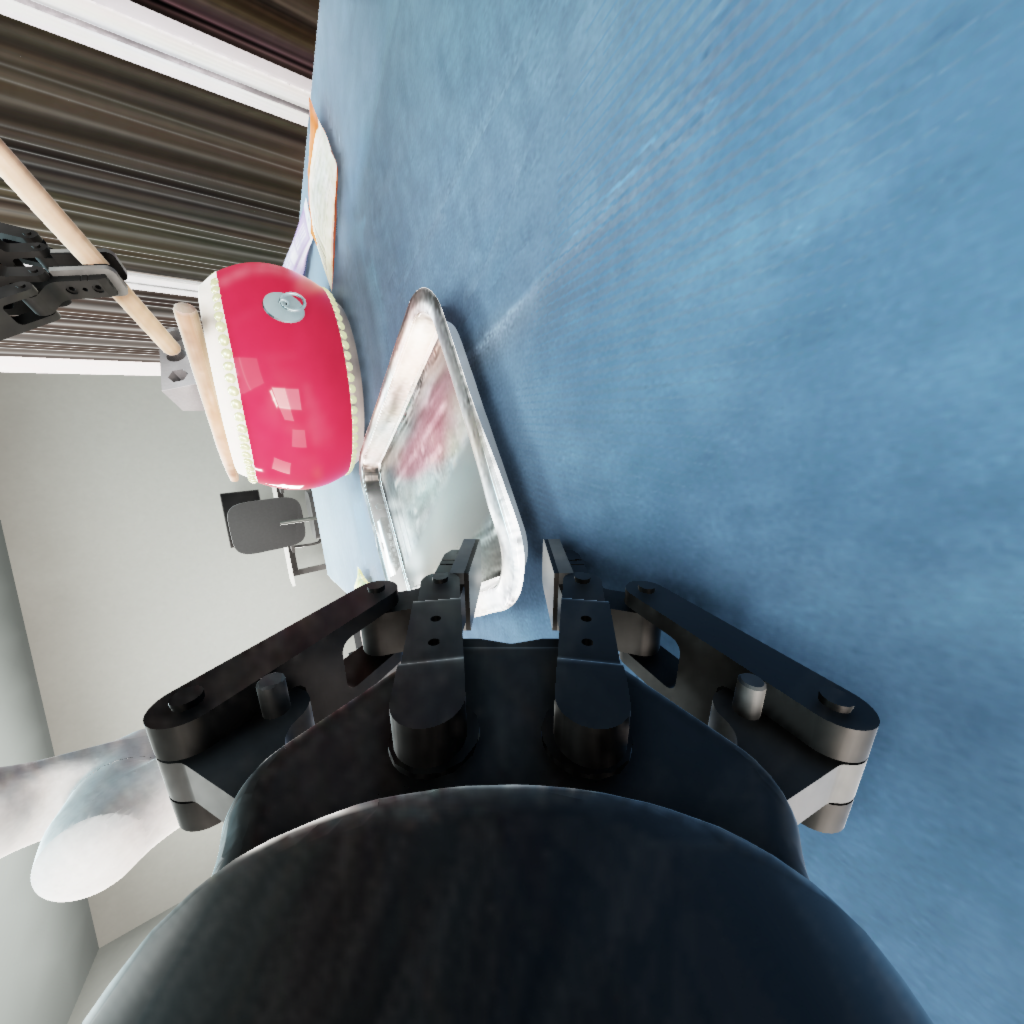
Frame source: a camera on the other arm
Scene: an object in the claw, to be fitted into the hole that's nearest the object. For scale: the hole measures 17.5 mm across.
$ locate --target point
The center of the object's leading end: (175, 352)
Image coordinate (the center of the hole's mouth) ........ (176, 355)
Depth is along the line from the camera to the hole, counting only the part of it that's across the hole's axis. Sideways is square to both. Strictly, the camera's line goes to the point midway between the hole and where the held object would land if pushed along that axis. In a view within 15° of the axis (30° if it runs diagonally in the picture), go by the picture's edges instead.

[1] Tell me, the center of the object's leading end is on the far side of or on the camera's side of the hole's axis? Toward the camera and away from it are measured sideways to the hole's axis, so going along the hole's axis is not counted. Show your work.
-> Leading end at (175, 352), hole at (176, 355)
Gap along the axis ≈ 1.2 mm
Pushed straight in, it lands at (175, 353)
Its miss has a component of 1.9 px away from the camera
Scale that way ≈ 0.73 px/mm
Offset = 1.9 / 0.73 = 2.6 mm
=> Far side
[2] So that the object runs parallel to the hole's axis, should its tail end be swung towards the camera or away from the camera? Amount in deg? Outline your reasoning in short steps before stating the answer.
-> Leading end at (175, 352)
50 mm back along its center line: (134, 306)
If it were straight, that would be at (133, 307)
The difference has a component of 0.3 px away from the camera
At about 0.79 px/mm, that's 0.3 / 0.79 = 0.4 mm
Its tail end leans asin(0.4 / 50) = 0° that way
=> 0°
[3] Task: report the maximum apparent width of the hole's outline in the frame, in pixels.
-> 20 px
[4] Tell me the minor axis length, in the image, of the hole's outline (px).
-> 12 px
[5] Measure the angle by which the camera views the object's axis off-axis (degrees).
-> 56°
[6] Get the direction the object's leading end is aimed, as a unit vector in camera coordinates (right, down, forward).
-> [-0.09, 0.43, 0.90]
